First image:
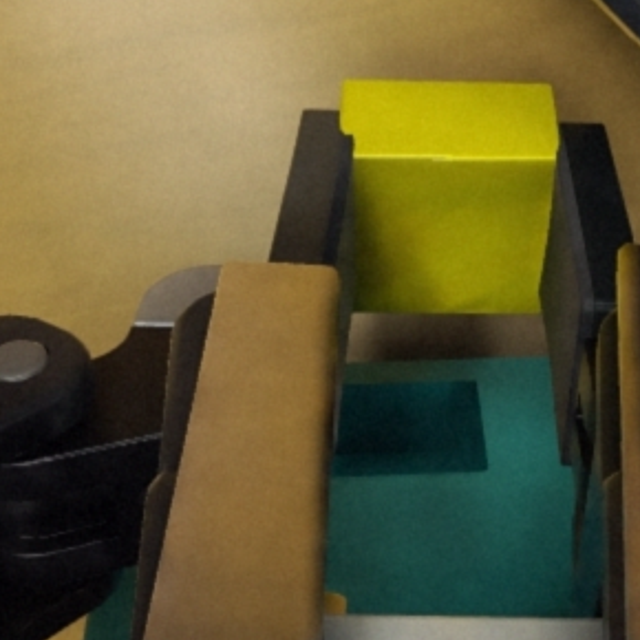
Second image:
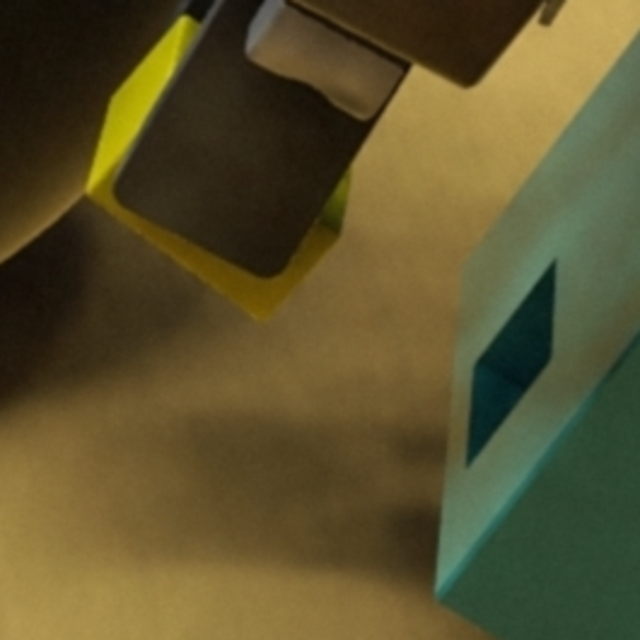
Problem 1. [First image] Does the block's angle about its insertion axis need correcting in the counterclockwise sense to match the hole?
Yes.
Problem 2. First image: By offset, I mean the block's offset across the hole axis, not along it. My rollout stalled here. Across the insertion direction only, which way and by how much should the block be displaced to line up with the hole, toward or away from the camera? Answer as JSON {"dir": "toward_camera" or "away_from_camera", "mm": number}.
{"dir": "toward_camera", "mm": 3.0}
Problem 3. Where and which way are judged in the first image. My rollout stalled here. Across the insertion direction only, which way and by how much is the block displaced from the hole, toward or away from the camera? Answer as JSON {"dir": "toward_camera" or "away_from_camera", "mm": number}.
{"dir": "away_from_camera", "mm": 3.0}
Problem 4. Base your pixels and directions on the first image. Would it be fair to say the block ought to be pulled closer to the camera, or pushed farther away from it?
pulled
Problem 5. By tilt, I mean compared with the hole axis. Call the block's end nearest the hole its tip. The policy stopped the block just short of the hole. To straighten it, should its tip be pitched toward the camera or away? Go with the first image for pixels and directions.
Its tip should be pitched toward the camera.
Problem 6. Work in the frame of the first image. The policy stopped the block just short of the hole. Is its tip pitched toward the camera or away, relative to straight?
Its tip is pitched away from the camera.
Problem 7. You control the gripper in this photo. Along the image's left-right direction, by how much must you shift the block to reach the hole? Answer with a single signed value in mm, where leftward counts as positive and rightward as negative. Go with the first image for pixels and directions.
+7.2 mm
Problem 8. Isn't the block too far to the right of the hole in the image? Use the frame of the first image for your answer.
Yes
